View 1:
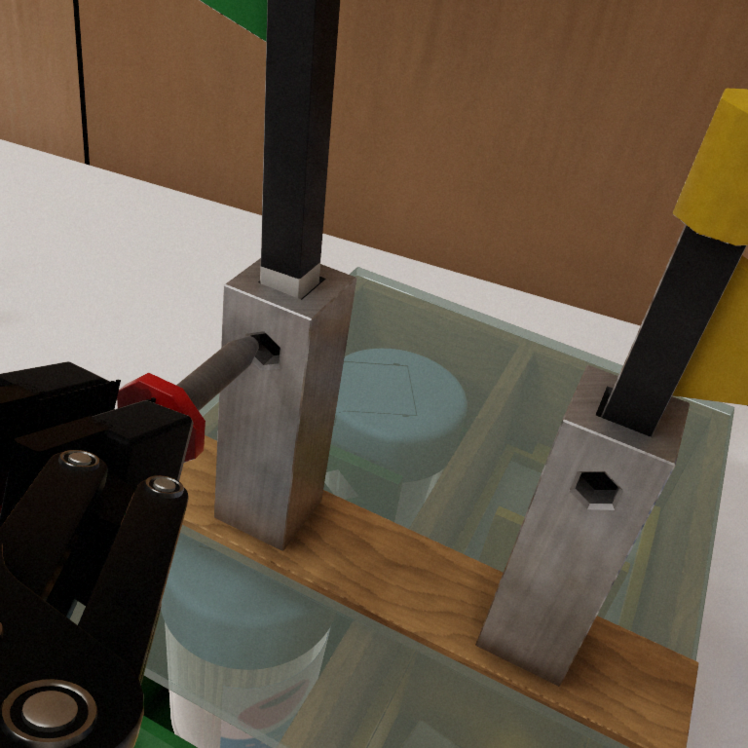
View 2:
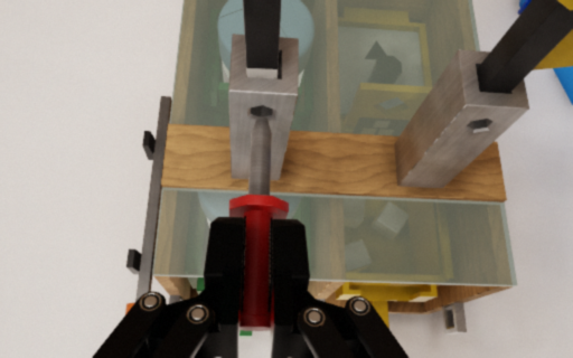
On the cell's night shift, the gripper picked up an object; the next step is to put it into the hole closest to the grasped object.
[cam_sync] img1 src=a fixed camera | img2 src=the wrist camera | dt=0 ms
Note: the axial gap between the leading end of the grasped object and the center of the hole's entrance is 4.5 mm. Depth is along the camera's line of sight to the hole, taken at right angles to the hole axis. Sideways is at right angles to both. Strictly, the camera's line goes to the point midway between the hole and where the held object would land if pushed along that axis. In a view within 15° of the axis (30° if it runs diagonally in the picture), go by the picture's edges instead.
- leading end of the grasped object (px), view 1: (252, 343)
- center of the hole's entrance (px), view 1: (262, 351)
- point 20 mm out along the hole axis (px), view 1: (205, 403)
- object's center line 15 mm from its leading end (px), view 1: (207, 381)
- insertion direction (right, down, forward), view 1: [0.42, -0.50, 0.76]
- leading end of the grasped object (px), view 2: (262, 118)
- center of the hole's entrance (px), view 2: (261, 113)
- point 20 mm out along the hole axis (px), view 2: (259, 172)
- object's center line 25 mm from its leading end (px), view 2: (258, 197)
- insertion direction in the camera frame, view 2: [0.01, -0.93, 0.37]
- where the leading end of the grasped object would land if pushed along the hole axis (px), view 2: (262, 105)
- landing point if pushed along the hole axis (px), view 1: (264, 332)

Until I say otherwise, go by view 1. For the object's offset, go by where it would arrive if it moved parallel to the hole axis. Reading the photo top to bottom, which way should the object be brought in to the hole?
Toward the bottom

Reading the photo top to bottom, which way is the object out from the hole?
Toward the top

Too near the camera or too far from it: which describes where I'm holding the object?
Too near the camera.

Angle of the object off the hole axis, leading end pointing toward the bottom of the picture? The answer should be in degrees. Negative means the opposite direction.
+0.5
